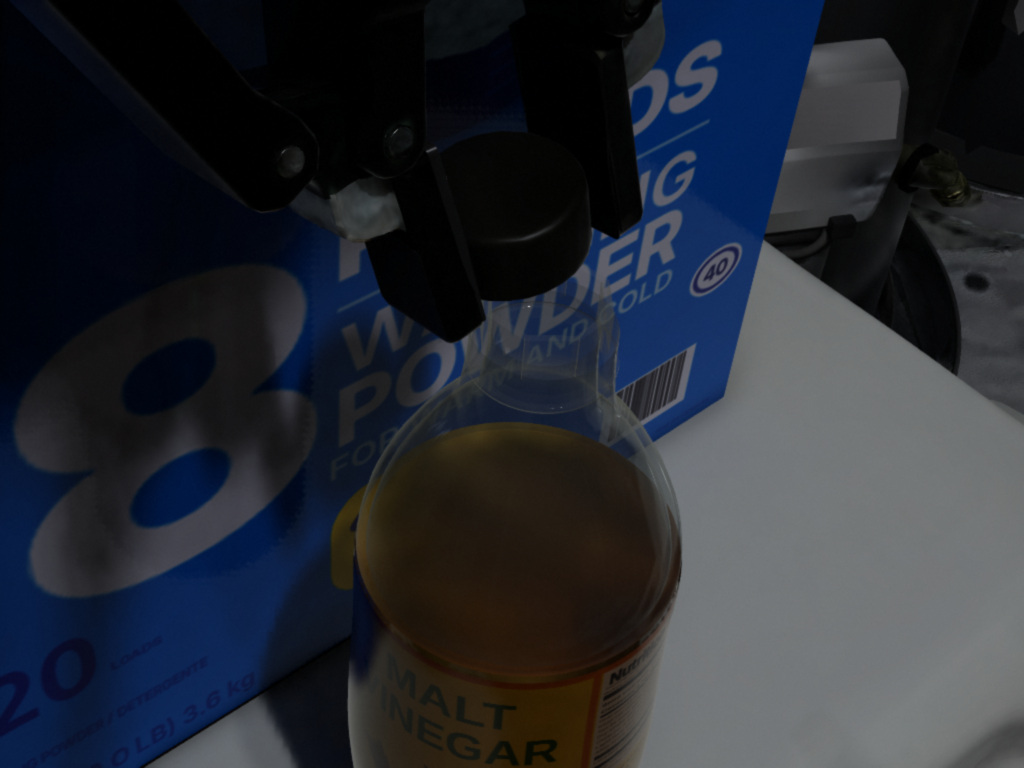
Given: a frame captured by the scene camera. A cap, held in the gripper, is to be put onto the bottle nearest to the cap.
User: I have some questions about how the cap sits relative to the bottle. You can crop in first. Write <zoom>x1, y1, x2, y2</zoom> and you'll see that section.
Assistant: <zoom>270, 60, 610, 400</zoom>
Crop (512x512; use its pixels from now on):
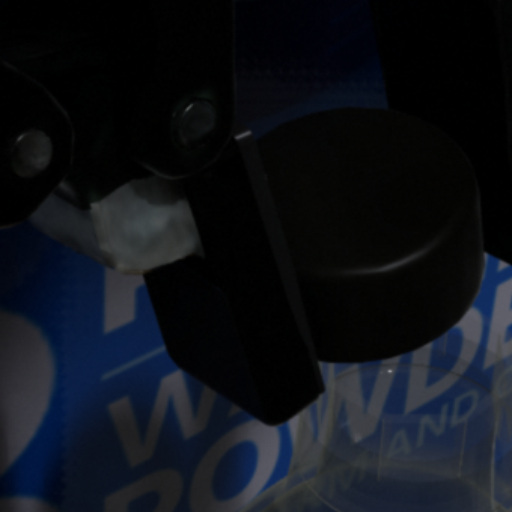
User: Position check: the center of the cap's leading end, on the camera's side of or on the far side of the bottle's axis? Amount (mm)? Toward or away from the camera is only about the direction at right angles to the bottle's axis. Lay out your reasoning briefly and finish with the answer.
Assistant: Leading end at [355, 271], bottle at [417, 355]
Gap along the axis ≈ 9.3 mm
Pushed straight on, it lands at [350, 331]
Its miss has a component of 16.4 px away from the camera
Scale that way ≈ 5.54 px/mm
Offset = 16.4 / 5.54 = 3.0 mm
Answer: 3.0 mm to the far side
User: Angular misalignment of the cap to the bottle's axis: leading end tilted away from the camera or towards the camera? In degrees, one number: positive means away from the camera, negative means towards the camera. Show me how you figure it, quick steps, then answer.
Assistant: If it were straight, the cap would be seen about 51° from end-on
It's seen about 46° from end-on
Its tail end leans 51 - 46 = 5° towards the camera, so its leading end points away from the camera
Answer: +5
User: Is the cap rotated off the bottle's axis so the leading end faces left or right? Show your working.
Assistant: Leading end at [355, 271]
10 mm back along its center line: [349, 207]
If it were straight, that would be at [361, 202]
The difference has a component of 12.3 px left
At about 8.87 px/mm, that's 12.3 / 8.87 = 1.4 mm
Its tail end leans asin(1.4 / 10) = 8° that way, so its leading end points right
Answer: Right
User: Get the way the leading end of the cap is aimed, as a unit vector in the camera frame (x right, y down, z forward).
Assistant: [0.07, 0.65, 0.76]
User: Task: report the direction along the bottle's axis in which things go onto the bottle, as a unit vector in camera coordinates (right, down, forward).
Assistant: [-0.07, 0.71, 0.70]
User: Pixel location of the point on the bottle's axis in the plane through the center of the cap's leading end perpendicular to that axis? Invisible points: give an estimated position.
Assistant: [425, 295]
